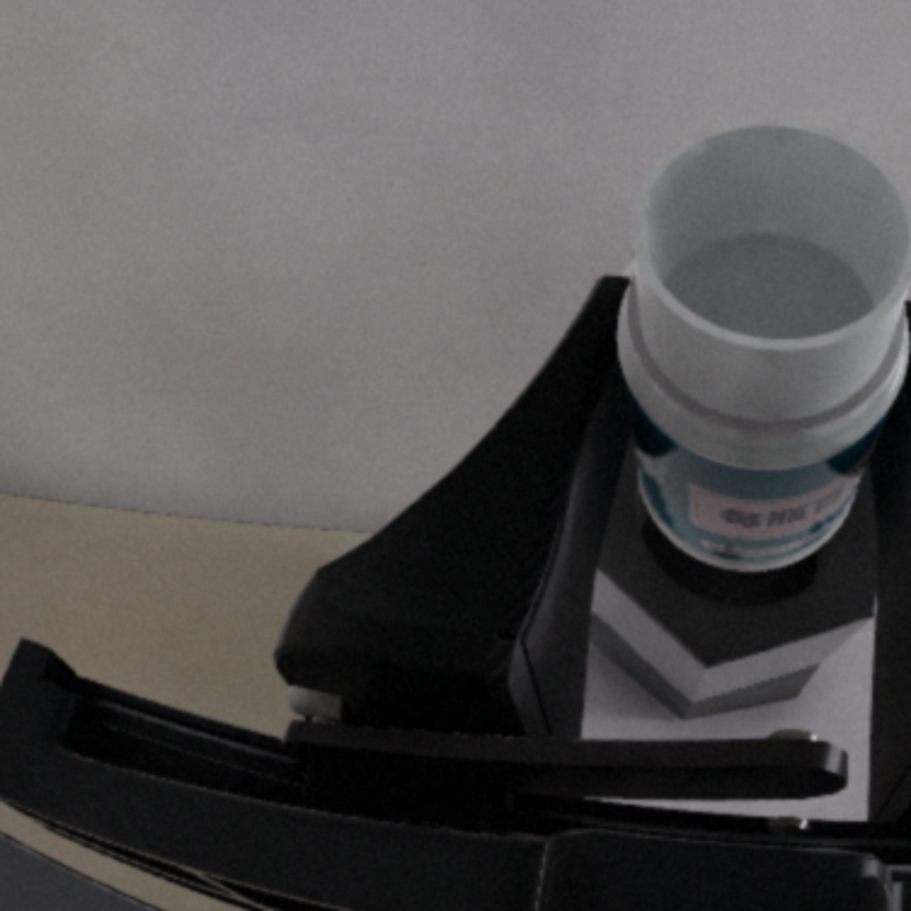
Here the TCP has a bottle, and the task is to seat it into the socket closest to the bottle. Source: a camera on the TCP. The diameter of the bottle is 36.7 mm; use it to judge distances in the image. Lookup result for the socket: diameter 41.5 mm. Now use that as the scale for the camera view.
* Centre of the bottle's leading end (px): (747, 470)
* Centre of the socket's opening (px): (744, 501)
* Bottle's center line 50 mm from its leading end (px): (766, 315)
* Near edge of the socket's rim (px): (714, 601)
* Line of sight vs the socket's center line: 20°
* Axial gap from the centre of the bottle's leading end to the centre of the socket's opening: 22.9 mm
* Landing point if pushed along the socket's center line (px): (735, 512)
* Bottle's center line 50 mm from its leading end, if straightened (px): (789, 325)

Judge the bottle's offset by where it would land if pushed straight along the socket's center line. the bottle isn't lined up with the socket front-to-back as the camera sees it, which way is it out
forward, toward the camera

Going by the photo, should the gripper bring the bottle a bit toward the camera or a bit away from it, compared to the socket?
A bit away from the camera, 2.6 mm.

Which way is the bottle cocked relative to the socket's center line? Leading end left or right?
Right

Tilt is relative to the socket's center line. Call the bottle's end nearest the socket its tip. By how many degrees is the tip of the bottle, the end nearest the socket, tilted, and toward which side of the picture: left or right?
3° to the right

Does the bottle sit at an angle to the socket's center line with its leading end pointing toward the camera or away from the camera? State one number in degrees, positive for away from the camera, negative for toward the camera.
-1
